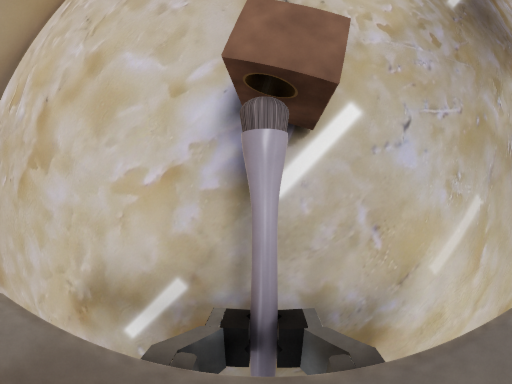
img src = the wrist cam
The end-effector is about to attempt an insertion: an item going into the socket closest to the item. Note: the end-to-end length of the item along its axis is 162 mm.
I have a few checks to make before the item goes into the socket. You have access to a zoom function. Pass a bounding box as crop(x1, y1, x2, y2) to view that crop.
crop(170, 70, 430, 330)
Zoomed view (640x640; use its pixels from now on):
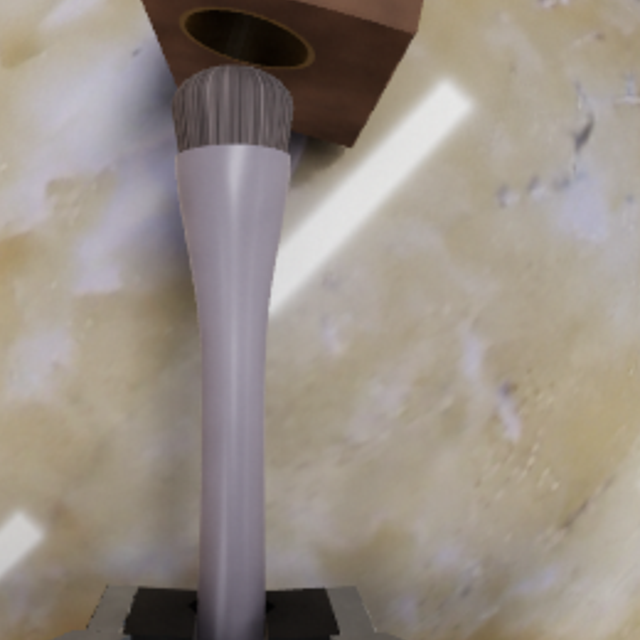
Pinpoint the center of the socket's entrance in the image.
[246, 40]
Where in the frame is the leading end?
[231, 70]
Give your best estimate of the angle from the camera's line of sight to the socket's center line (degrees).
65
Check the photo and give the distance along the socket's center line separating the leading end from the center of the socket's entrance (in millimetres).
6
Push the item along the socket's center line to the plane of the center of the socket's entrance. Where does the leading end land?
[243, 33]
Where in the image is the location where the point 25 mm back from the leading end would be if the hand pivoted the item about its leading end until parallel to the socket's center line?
[180, 236]
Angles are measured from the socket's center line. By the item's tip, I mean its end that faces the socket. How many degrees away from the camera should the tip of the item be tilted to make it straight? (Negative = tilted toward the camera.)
-2°
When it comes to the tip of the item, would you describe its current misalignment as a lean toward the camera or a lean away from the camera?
Away
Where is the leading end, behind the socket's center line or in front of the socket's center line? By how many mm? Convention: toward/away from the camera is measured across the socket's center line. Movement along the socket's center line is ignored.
2 mm in front
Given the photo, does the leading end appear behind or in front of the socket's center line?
In front
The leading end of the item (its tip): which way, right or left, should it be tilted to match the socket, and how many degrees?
Right, 16°
